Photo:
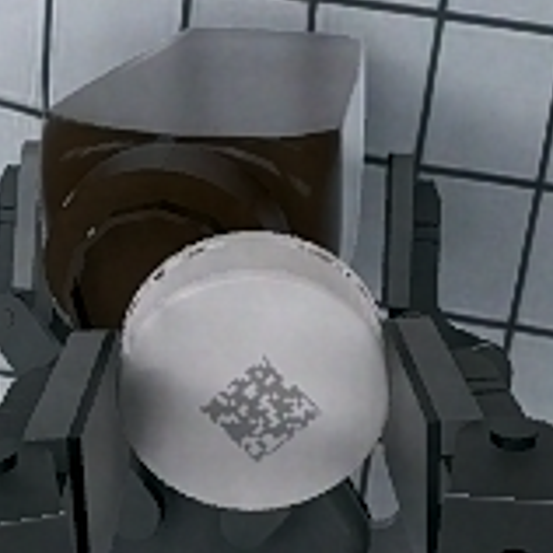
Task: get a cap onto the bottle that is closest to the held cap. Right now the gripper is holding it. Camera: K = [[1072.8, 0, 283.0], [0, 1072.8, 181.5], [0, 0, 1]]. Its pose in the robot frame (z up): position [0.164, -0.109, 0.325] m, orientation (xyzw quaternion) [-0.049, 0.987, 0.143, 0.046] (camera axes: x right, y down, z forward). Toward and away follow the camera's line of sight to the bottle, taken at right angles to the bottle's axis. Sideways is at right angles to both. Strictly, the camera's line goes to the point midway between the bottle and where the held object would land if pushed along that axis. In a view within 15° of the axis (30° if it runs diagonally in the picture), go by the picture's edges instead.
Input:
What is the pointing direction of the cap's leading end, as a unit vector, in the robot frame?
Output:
[0.15, -0.06, -0.99]
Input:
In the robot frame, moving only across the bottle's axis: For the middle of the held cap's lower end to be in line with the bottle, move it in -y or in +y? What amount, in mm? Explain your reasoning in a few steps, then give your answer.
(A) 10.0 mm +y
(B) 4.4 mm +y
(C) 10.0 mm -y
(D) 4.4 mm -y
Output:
Move right ≈ -17.1 mm, along [-0.95, 0.31, 0.00]
Move away from the camera ≈ 10.2 mm, along [0.31, 0.95, 0.00]
y: -17.1 × 0.31 + 10.2 × 0.95 = 4.4 mm
Final answer: B
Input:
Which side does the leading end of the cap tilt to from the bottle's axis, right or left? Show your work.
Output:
Leading end at [253, 351]
10 mm back along its center line: [254, 387]
If it were straight, that would be at [243, 382]
The difference has a component of 11.4 px right
At about 7.21 px/mm, that's 11.4 / 7.21 = 1.6 mm
Its rear end leans asin(1.6 / 10) = 9° that way, so its leading end points left
Final answer: left
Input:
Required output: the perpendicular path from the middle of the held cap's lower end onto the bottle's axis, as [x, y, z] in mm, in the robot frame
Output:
[19.4, 4.4, 0.0]
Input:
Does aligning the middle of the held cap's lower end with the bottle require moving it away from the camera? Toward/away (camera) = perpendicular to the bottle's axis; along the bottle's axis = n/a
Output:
yes
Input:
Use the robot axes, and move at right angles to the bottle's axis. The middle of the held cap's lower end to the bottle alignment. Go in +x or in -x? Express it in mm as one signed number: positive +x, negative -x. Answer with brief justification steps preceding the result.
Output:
Move right ≈ -17.1 mm, along [-0.95, 0.31, 0.00]
Move away from the camera ≈ 10.2 mm, along [0.31, 0.95, 0.00]
x: -17.1 × -0.95 + 10.2 × 0.31 = 19.4 mm
Final answer: 19.4
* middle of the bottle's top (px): [157, 301]
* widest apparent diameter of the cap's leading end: 263 px
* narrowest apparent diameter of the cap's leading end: 231 px
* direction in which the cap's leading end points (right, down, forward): [-0.04, -0.35, 0.94]
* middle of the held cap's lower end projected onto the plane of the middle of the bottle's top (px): [271, 291]
